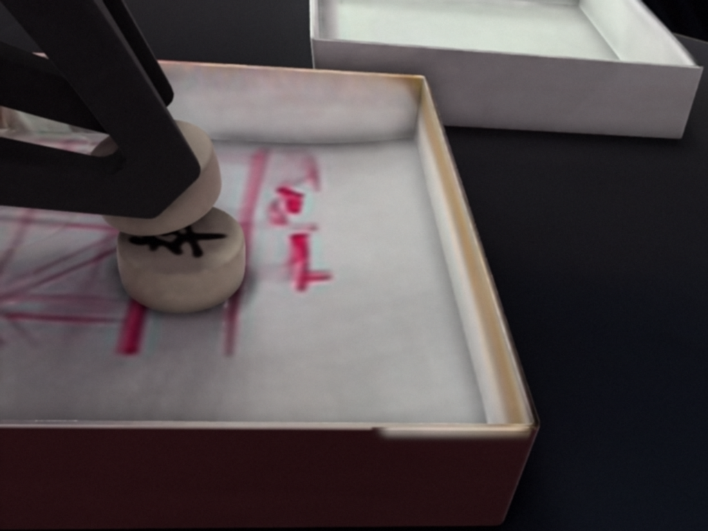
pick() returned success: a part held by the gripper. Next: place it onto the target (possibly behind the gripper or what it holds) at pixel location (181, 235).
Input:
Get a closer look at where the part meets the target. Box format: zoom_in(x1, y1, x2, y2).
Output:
zoom_in(70, 110, 330, 370)
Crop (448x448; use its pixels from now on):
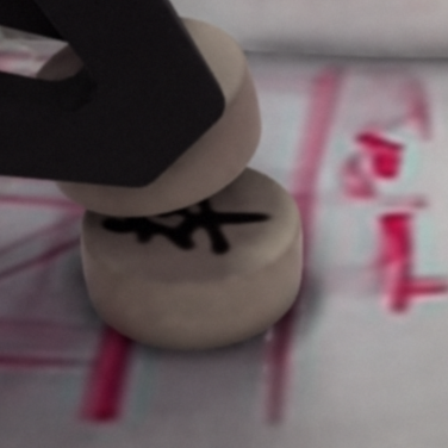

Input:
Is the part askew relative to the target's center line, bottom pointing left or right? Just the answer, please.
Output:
Right

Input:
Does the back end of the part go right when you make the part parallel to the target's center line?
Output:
Yes

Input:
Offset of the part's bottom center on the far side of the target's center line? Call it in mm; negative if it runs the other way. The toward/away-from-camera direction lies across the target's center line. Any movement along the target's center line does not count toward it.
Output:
8.4

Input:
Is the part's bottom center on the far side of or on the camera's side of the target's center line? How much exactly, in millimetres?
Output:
8.4 mm to the far side

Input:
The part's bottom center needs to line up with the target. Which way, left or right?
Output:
Right

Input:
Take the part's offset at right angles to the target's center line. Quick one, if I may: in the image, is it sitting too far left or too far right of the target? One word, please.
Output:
left

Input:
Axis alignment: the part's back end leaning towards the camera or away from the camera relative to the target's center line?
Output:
Towards

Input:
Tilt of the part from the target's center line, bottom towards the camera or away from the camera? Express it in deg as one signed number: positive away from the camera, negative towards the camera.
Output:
5.4

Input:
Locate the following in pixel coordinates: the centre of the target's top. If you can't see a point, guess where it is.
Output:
[192, 216]

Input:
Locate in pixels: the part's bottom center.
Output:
[157, 145]

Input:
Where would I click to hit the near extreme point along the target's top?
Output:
[198, 285]

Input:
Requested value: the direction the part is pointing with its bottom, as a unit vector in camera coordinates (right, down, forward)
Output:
[0.07, 0.69, 0.72]

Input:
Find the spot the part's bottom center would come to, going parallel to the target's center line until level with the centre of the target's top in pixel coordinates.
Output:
[160, 178]

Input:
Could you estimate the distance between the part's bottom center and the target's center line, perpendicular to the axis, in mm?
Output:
9.1
